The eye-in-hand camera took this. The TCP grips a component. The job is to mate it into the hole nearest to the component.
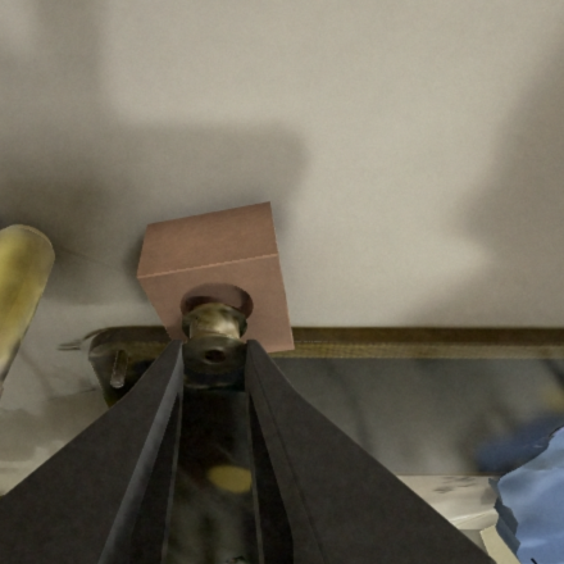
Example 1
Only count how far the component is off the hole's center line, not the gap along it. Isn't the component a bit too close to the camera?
No
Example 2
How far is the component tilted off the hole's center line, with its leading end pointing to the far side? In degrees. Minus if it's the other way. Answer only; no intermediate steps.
1
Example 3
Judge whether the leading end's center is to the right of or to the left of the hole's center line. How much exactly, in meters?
0.001 m left
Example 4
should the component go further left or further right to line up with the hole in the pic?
further right
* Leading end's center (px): [214, 324]
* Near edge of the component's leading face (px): [214, 302]
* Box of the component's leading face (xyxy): [181, 303, 247, 343]
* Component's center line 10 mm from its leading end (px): [214, 351]
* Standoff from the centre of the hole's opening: 0.003 m
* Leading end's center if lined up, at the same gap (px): [216, 314]
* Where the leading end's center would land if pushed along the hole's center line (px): [214, 317]
